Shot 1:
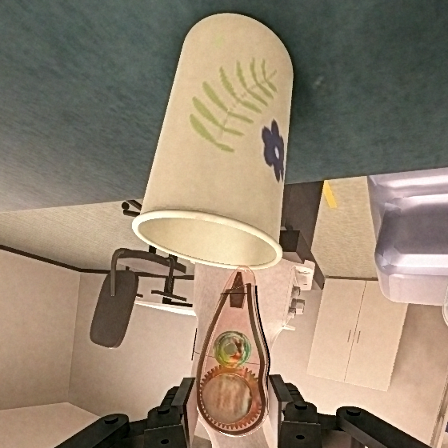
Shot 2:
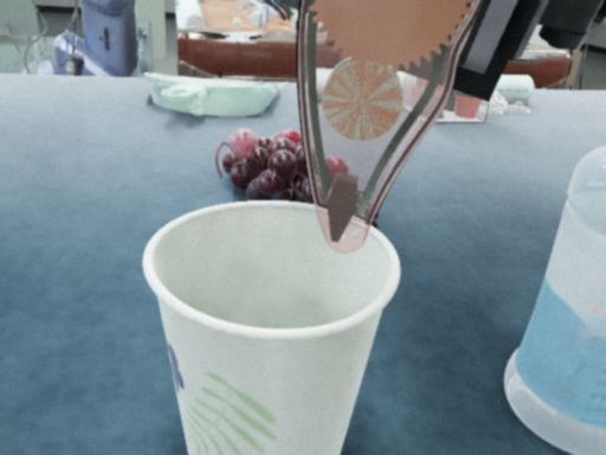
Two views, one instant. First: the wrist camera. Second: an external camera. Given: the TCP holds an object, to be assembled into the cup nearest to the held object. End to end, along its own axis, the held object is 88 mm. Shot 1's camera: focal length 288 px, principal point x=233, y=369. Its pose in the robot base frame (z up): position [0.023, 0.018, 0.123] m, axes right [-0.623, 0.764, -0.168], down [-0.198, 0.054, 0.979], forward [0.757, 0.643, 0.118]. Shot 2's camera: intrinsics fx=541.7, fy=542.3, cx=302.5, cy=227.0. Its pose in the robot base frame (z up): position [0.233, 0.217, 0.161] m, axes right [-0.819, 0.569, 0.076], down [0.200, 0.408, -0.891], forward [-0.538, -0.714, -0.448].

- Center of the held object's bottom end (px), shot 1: x=244, y=267
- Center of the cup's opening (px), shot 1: x=211, y=248
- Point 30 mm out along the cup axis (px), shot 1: x=202, y=307
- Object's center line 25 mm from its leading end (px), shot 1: x=241, y=316
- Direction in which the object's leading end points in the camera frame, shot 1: [0.07, -0.99, -0.13]
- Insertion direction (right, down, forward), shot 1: [0.17, -0.98, -0.12]
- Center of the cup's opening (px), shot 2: x=278, y=252
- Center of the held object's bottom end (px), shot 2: x=341, y=245
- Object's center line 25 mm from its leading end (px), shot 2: x=361, y=164
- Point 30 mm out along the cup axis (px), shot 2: x=284, y=155
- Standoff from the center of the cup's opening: 6.3 mm
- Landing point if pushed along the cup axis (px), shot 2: x=339, y=264
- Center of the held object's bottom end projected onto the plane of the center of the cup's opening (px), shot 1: x=246, y=254

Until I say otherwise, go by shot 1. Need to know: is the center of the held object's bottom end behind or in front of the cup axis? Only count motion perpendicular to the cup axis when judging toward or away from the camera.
In front

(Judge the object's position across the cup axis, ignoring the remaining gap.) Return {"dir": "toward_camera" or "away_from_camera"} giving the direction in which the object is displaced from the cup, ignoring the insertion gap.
{"dir": "toward_camera"}

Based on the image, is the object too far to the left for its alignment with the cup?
No

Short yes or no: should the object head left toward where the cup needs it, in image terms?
Yes

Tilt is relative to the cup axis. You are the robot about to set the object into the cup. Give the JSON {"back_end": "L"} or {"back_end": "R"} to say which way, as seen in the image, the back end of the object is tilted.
{"back_end": "R"}

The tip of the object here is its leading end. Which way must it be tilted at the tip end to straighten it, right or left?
right
